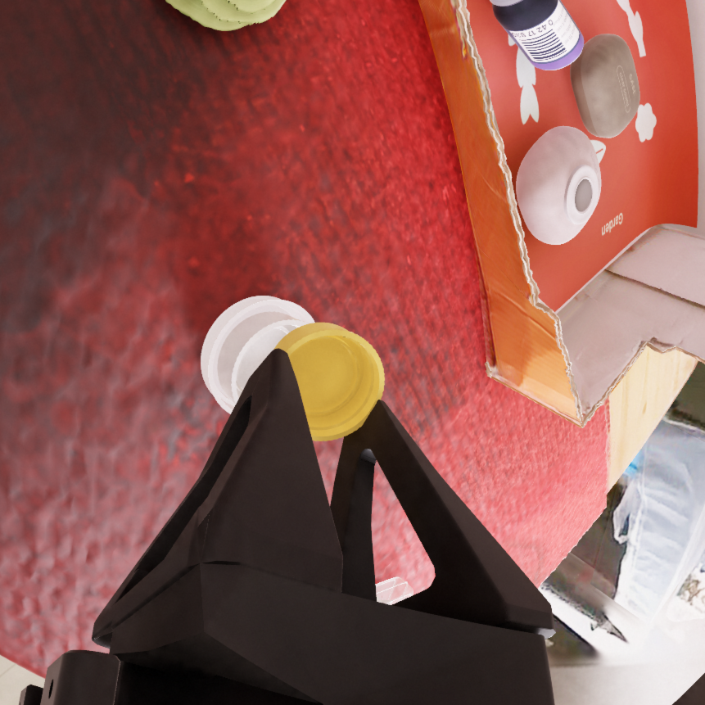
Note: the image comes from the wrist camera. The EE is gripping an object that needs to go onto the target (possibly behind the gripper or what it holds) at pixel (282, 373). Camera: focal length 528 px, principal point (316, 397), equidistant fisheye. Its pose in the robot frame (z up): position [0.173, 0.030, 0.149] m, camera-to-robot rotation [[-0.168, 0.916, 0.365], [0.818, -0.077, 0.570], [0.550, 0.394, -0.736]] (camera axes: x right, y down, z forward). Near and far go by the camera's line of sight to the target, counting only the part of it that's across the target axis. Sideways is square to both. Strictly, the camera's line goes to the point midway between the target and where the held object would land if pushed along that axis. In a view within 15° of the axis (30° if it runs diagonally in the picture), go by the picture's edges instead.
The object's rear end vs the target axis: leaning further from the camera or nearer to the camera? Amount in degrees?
17 deg nearer

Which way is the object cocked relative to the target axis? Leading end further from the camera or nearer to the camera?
further

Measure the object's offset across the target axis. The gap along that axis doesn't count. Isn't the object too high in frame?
Yes

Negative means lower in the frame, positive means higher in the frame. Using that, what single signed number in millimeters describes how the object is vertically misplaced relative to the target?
+6.3 mm

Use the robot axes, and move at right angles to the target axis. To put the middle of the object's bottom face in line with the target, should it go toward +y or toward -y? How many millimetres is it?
2.5 mm -y

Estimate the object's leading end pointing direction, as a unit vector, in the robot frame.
[0.03, 0.33, -0.94]

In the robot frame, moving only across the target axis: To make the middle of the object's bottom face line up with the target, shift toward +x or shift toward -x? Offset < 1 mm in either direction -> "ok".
+x

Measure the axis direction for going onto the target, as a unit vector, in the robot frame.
[0.00, 0.00, -1.00]
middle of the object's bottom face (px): (316, 371)
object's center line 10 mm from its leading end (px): (325, 383)
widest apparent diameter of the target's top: 112 px
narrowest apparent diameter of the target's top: 88 px
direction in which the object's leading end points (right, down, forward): [-0.26, -0.37, 0.89]
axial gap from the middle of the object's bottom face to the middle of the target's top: 13.6 mm
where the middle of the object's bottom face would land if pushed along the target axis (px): (292, 355)
